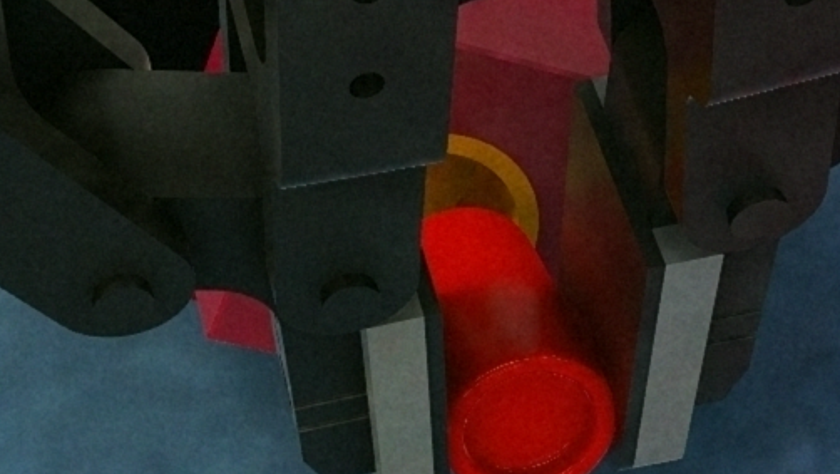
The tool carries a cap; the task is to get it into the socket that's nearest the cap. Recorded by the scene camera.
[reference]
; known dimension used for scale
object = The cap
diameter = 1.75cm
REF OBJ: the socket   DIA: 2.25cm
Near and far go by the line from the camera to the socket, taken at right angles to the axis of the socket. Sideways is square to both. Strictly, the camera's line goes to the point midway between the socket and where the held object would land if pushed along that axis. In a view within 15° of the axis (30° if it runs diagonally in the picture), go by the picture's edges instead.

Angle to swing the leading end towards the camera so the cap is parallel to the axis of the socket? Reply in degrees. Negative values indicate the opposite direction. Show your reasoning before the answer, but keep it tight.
Leading end at (458, 274)
30 mm back along its center line: (528, 426)
If it were straight, that would be at (532, 435)
The difference has a component of 9.4 px closer to the camera
At about 7.84 px/mm, that's 9.4 / 7.84 = 1.2 mm
Its rear end leans asin(1.2 / 30) = 2° that way, so its leading end points farther from the camera
=> 2
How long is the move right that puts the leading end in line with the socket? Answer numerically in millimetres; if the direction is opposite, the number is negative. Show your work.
Leading end at (458, 274), socket at (422, 239)
Gap along the axis ≈ 9.0 mm
Pushed straight in, it lands at (438, 233)
Its miss has a component of 16.9 px right
Scale that way ≈ 8.77 px/mm
Offset = 16.9 / 8.77 = 1.9 mm
=> -1.9
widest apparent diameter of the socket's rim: 198 px
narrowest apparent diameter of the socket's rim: 161 px
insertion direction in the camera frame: [-0.11, -0.54, 0.83]
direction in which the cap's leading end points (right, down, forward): [-0.09, -0.51, 0.85]
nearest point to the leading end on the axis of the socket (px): (441, 280)
